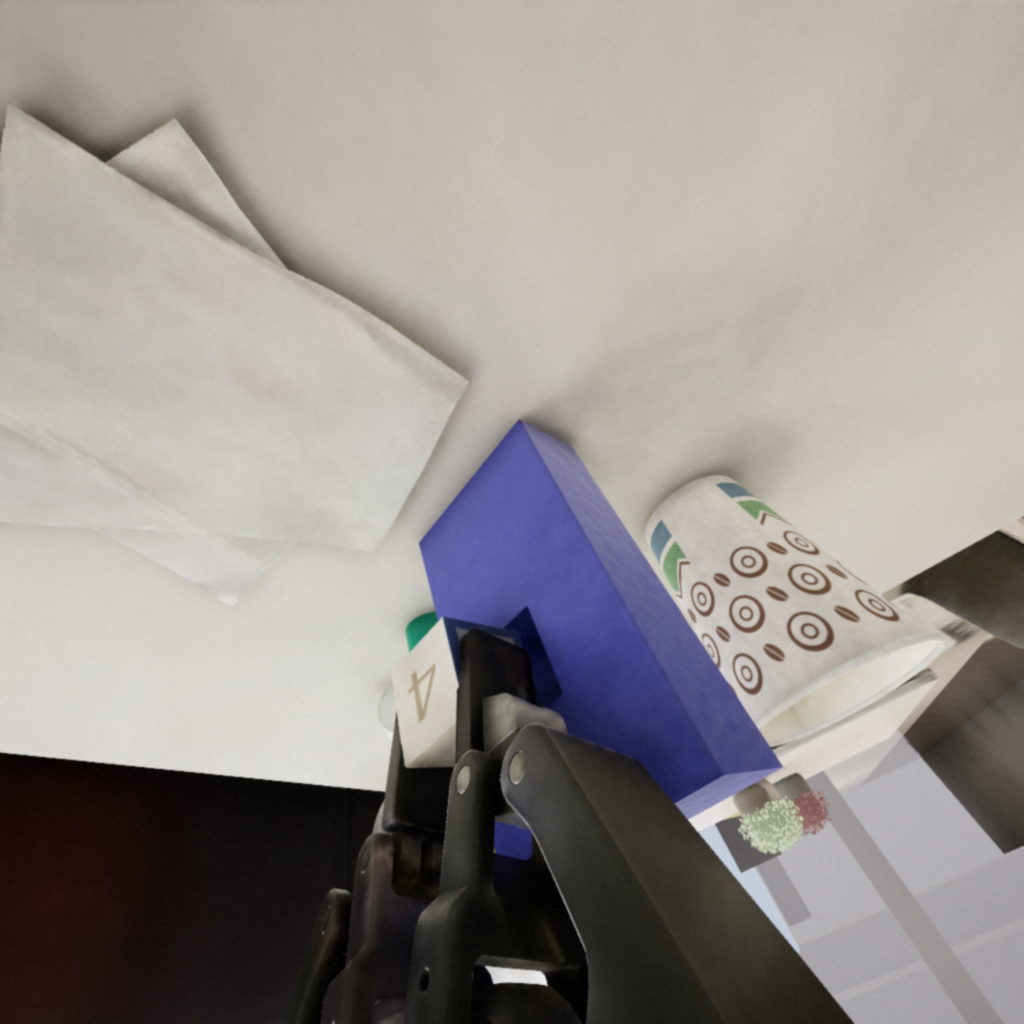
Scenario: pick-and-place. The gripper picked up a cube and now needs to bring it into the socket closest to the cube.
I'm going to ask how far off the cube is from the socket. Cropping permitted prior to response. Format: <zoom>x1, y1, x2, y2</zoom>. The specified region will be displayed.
<zoom>350, 530, 730, 910</zoom>
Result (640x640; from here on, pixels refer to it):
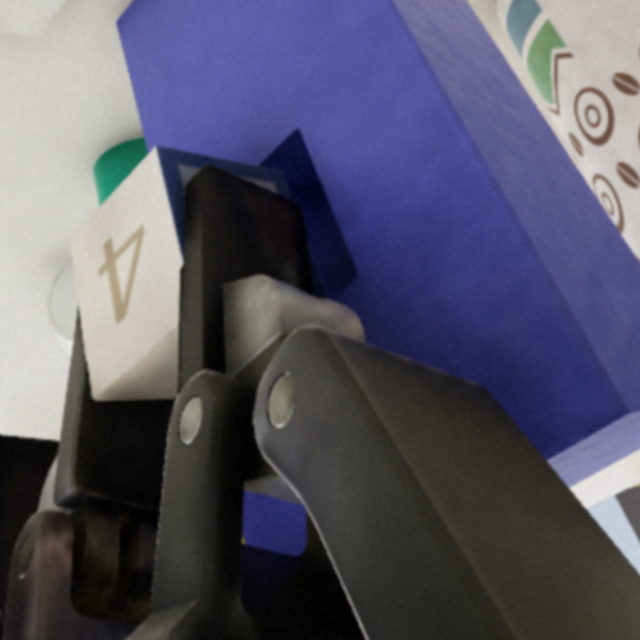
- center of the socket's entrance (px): (274, 242)
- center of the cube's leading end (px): (258, 281)
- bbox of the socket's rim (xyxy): [206, 126, 358, 364]
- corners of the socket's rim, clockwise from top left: (206, 215), (298, 126), (358, 275), (249, 364)
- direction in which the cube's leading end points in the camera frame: [0.74, 0.30, 0.60]

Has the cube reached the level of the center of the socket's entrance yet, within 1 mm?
yes
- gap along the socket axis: 1 mm
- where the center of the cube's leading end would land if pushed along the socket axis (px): (261, 281)
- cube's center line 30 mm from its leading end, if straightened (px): (124, 274)

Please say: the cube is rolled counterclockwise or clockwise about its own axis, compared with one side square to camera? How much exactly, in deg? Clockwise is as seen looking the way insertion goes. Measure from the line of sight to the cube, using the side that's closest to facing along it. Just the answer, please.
counterclockwise, 33°

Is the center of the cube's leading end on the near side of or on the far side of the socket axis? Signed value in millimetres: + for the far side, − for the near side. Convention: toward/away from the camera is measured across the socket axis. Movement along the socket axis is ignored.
3

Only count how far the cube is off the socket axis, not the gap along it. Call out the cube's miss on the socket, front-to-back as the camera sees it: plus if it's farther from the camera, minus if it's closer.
+3 mm

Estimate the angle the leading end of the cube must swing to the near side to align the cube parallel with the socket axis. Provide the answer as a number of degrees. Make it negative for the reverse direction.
-1
